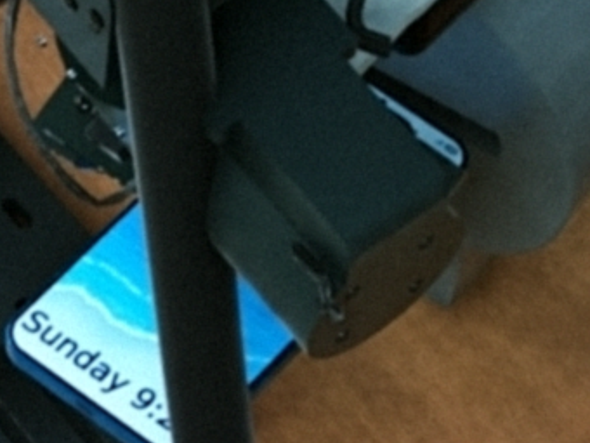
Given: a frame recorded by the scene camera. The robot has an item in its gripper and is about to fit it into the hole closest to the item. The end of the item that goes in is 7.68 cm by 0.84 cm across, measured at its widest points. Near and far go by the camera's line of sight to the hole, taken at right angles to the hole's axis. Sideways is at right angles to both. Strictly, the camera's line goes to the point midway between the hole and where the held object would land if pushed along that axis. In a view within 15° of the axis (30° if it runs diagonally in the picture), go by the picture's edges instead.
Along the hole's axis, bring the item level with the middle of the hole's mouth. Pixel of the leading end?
[399, 95]
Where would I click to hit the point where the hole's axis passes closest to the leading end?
[398, 100]
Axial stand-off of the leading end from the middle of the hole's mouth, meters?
0.0028 m
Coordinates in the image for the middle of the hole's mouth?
[403, 94]
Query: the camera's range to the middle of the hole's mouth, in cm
132.7 cm
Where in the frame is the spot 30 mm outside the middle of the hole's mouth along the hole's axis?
[348, 151]
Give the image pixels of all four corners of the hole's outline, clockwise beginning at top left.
[306, 30], [500, 135], [501, 160], [309, 55]
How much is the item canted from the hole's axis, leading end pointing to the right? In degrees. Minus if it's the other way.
1
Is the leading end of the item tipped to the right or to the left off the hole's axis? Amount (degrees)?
right, 1°
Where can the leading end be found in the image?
[394, 100]
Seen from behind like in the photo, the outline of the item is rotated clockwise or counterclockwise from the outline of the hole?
clockwise
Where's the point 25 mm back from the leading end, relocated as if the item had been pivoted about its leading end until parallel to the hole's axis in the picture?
[348, 147]
